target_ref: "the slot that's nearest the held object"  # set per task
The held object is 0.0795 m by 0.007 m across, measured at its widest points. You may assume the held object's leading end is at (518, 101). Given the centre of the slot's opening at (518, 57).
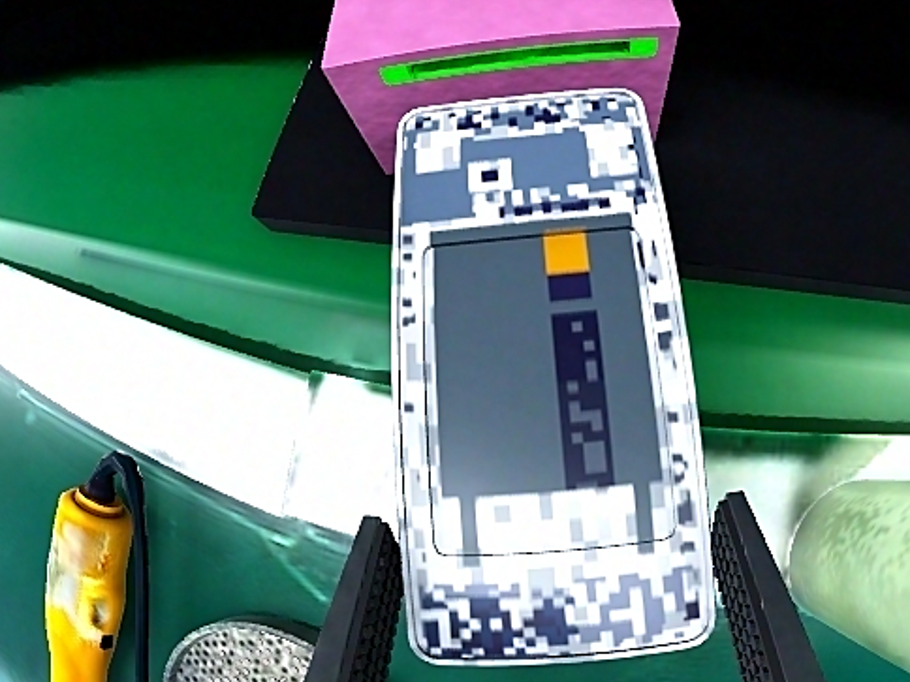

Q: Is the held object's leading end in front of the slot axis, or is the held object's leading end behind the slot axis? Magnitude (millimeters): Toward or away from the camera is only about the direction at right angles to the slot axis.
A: in front, 3.8 mm
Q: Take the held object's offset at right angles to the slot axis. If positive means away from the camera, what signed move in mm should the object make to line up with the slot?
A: +3.8 mm
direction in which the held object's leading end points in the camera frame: [-0.08, -0.93, 0.35]
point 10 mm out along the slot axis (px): (520, 78)
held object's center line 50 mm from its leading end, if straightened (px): (530, 240)
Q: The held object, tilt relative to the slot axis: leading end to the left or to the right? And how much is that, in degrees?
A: 0 degrees
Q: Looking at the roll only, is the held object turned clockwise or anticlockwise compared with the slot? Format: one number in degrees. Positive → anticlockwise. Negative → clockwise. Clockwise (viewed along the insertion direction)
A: -1
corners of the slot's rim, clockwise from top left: (406, 65), (630, 41), (629, 55), (411, 79)
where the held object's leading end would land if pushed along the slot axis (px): (514, 51)
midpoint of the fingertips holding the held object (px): (553, 511)
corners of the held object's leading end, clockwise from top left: (408, 108), (629, 85), (627, 98), (414, 120)
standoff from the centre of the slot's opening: 22.9 mm
